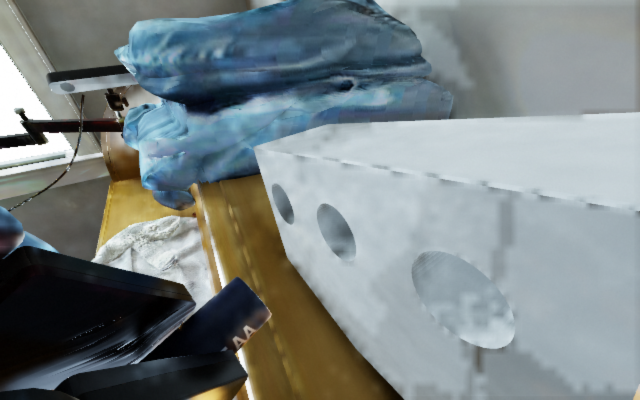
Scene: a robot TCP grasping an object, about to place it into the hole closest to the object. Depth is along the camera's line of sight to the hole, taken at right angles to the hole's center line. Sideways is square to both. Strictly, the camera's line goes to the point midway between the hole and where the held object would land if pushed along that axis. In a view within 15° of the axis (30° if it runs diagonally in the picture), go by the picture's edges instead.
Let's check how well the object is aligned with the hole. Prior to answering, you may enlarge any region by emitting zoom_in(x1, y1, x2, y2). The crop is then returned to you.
zoom_in(150, 150, 400, 400)
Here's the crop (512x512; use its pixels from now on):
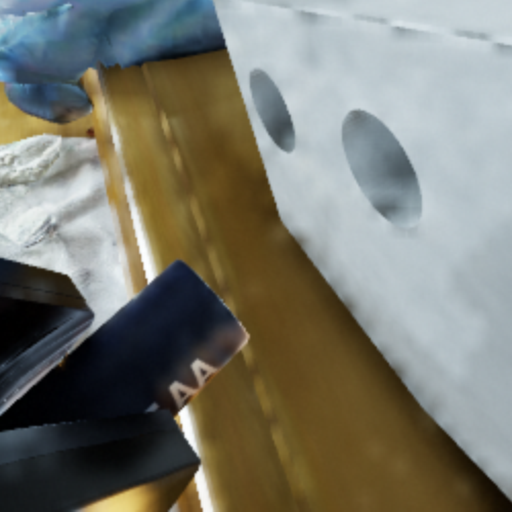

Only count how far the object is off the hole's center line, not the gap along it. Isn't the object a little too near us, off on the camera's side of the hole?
No

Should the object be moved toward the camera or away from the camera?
toward the camera

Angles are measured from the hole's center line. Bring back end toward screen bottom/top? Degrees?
Toward screen top, 15°

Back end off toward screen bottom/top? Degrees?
Toward screen bottom, 15°
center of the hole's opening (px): (378, 169)
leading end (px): (215, 296)
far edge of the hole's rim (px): (357, 183)
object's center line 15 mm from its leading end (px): (115, 392)
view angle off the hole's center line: 64 degrees
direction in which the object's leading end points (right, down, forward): [0.67, -0.59, 0.46]
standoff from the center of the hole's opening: 29.0 mm
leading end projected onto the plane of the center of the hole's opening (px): (388, 196)
